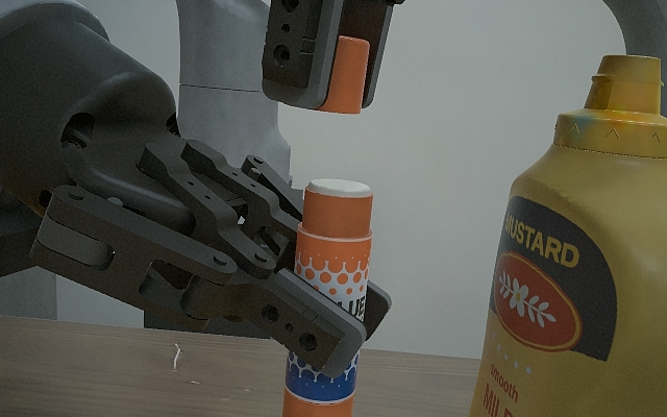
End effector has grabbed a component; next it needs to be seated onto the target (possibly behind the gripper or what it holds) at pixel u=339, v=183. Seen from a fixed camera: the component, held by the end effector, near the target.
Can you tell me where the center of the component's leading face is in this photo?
(321, 108)
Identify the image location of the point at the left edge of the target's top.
(308, 180)
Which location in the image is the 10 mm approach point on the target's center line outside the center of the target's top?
(342, 156)
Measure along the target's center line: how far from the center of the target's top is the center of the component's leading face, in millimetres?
26 mm
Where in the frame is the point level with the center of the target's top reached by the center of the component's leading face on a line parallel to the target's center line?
(315, 181)
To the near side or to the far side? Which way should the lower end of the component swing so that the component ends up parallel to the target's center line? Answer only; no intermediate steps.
Near side
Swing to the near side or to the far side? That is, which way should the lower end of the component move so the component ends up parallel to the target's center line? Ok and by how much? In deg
2° to the near side
